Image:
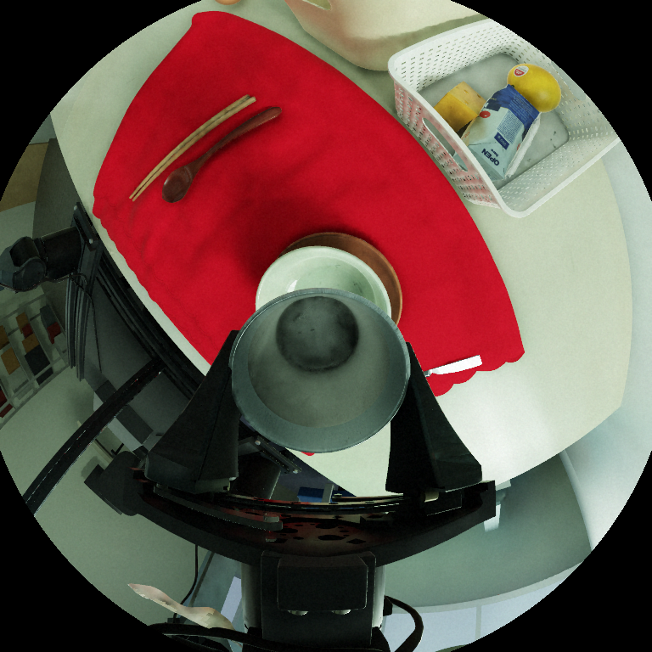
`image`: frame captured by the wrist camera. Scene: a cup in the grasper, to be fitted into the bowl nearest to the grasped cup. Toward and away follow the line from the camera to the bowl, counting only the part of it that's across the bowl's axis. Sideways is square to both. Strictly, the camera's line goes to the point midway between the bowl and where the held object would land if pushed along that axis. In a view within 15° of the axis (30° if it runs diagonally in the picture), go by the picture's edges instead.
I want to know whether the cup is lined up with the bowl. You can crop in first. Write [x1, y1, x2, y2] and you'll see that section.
[170, 110, 490, 430]
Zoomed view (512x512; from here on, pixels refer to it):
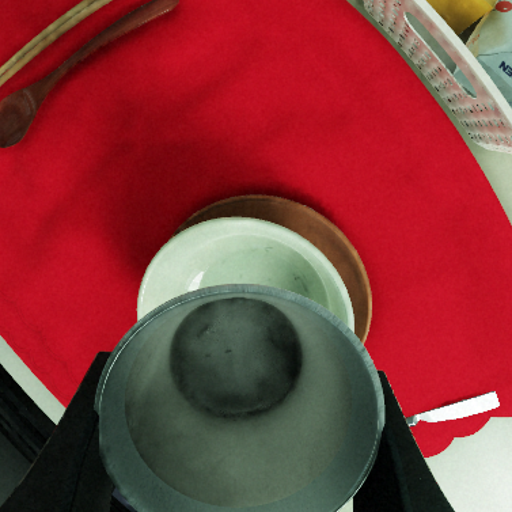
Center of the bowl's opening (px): (239, 331)
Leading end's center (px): (235, 358)
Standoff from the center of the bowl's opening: 45.3 mm
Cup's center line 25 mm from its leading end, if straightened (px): (221, 388)
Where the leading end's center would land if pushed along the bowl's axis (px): (254, 319)

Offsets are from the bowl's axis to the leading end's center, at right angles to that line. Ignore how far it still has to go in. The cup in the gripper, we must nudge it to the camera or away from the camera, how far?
Away from the camera, 10.9 mm.

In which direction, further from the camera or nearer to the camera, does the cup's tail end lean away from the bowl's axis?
Nearer

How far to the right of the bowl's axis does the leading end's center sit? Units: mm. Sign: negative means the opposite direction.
+4.3

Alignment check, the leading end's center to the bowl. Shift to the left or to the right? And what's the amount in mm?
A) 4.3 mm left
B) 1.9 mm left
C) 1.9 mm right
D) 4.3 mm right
A

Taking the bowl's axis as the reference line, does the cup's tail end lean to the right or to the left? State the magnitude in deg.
7 degrees right

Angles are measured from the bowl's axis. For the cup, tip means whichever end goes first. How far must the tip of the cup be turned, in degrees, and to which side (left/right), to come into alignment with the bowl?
7 degrees, right
